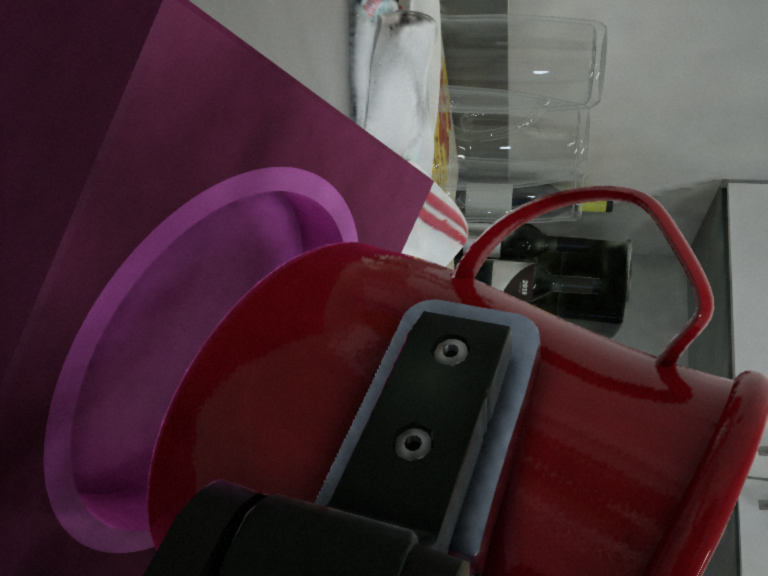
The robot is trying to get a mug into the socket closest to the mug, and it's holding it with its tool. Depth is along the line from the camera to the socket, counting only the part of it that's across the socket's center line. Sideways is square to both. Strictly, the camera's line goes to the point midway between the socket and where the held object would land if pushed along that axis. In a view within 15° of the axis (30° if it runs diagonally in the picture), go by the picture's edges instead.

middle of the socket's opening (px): (233,365)
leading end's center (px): (290,407)
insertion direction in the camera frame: [-0.81, -0.40, 0.43]
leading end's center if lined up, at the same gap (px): (289,401)
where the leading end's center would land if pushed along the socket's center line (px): (234,371)
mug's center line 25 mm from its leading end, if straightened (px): (382,465)

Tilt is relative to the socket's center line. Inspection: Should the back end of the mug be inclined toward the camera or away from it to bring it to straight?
The back end should be inclined 4° away from the camera.
